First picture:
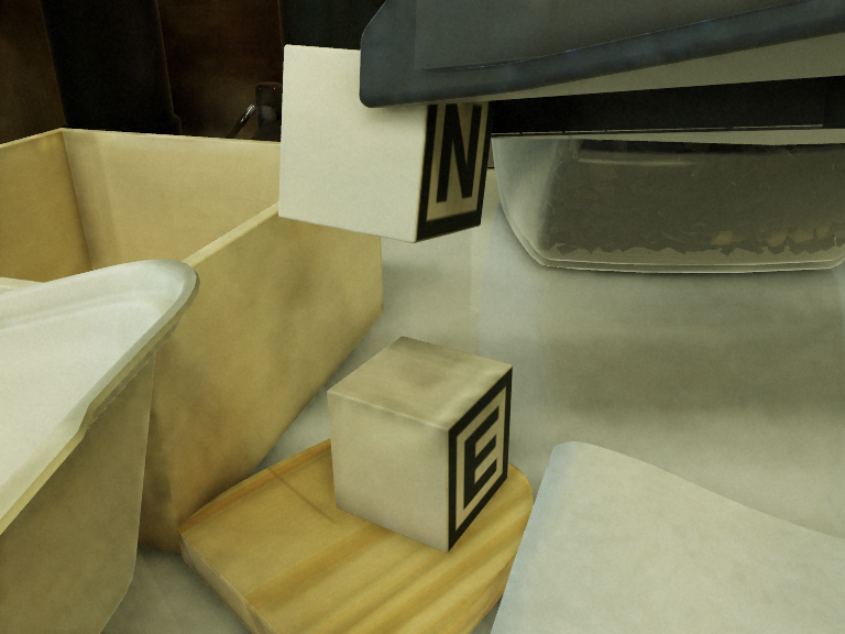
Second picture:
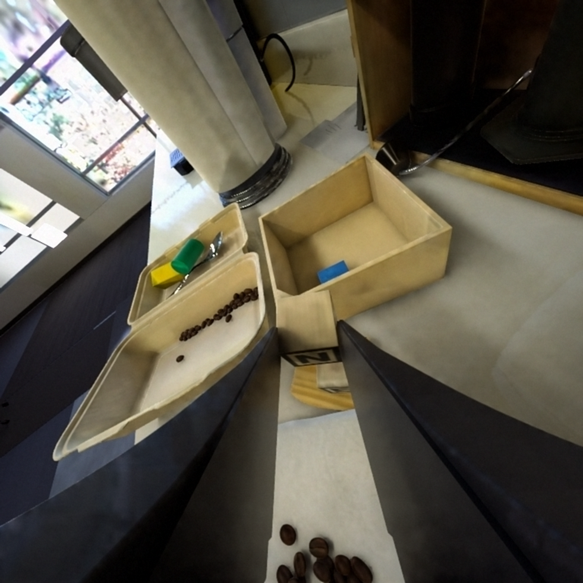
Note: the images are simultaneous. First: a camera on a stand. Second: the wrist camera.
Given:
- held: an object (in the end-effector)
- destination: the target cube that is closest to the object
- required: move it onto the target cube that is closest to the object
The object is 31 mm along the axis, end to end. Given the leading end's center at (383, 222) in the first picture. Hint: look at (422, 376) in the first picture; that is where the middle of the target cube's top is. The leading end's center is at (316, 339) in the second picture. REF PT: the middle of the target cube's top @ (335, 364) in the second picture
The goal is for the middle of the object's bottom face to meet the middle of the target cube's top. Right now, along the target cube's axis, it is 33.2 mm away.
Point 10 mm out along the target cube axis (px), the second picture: (330, 361)
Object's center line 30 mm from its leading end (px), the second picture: (305, 320)
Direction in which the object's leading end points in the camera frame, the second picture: [0.27, 0.50, 0.82]
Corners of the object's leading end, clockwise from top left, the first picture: (276, 217), (359, 205), (481, 227), (415, 245)
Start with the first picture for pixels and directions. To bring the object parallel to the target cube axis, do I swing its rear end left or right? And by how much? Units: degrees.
Left, 6°
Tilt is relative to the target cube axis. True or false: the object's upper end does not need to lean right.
true
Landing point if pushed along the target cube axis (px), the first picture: (387, 369)
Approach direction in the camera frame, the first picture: [0.01, 0.90, 0.44]
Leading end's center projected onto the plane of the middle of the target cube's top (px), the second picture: (332, 353)
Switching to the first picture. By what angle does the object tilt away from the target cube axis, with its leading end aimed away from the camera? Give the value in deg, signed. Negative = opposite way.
-9
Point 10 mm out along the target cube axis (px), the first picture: (421, 334)
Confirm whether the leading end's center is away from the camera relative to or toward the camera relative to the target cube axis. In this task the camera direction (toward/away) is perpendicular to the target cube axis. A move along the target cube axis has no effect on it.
Away
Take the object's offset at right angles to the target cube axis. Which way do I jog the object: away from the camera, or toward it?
toward
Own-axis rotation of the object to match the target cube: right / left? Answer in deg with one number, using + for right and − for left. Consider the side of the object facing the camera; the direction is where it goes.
-3
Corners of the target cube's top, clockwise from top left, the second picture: (314, 346), (353, 341), (359, 386), (316, 388)
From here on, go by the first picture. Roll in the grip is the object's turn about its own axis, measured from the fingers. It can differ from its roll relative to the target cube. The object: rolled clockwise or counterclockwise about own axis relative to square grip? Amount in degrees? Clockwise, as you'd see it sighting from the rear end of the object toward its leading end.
Clockwise, 1°
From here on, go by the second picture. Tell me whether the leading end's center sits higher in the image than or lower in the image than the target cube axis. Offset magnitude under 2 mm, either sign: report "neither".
Higher
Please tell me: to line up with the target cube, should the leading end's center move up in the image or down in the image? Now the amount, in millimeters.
Down, 8 mm
